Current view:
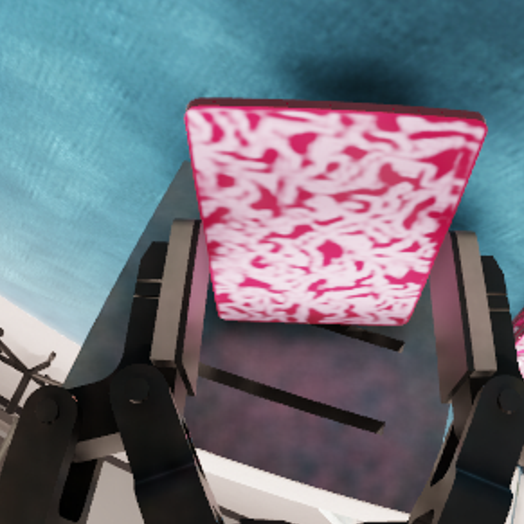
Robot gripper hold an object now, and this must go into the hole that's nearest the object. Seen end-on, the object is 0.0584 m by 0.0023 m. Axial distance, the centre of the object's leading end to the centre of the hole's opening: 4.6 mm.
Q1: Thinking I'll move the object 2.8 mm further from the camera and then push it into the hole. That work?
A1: Not yet. Swing the object's tail end 4 degrees to the right and 2 degrees further from the camera, pivoting on its leading end. Roll it 16 degrees clockwise, as seen from its tail end. Then make that move, and guide it straight in.
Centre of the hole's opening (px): x=313, y=319
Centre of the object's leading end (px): x=313, y=320
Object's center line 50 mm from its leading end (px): x=325, y=226
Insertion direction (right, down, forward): [-0.11, 0.55, 0.82]
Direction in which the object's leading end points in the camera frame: [-0.03, 0.54, 0.84]
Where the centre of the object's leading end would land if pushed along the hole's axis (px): x=311, y=326
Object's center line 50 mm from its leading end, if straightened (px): x=342, y=224
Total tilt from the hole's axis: 5 degrees
